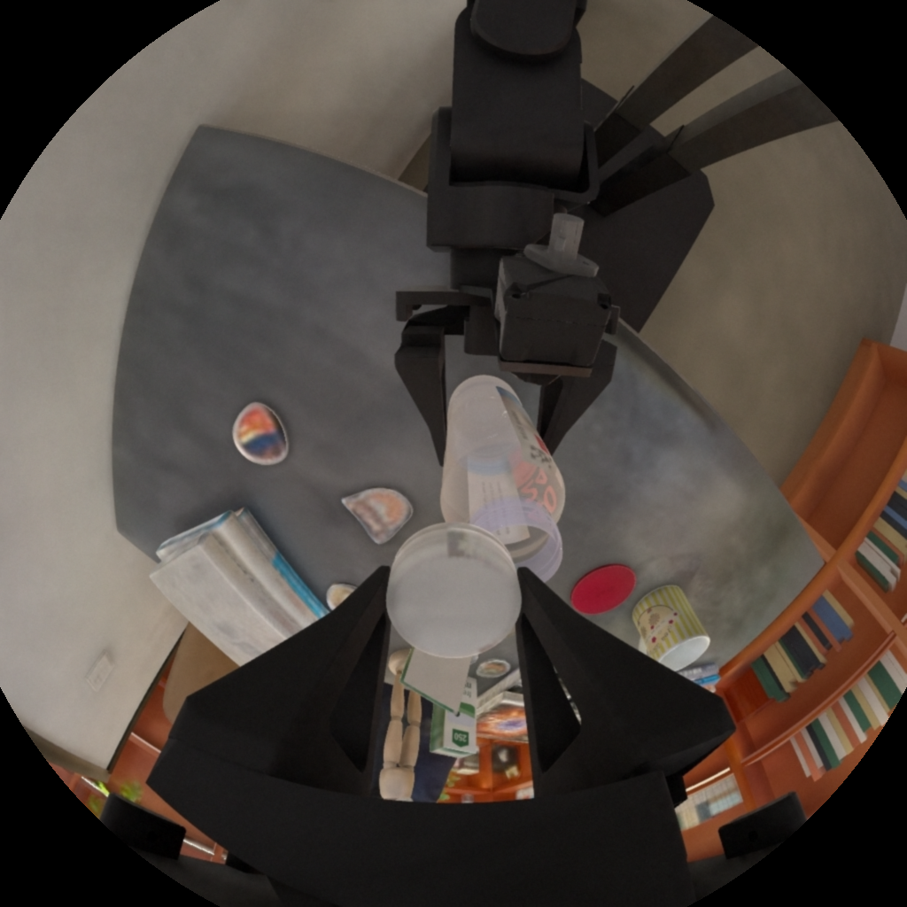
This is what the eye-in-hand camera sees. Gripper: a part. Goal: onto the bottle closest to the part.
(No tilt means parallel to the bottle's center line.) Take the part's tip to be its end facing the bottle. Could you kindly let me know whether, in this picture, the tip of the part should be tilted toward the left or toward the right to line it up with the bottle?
The tip should be tilted toward the right.

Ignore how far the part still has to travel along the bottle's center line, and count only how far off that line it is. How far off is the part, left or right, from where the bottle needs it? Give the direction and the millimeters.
22 mm left

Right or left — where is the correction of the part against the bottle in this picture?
Right

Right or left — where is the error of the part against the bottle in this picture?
Left

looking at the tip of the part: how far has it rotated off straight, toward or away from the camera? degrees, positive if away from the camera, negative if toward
+17°

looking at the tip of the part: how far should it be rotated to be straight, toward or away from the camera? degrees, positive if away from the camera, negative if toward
-17°
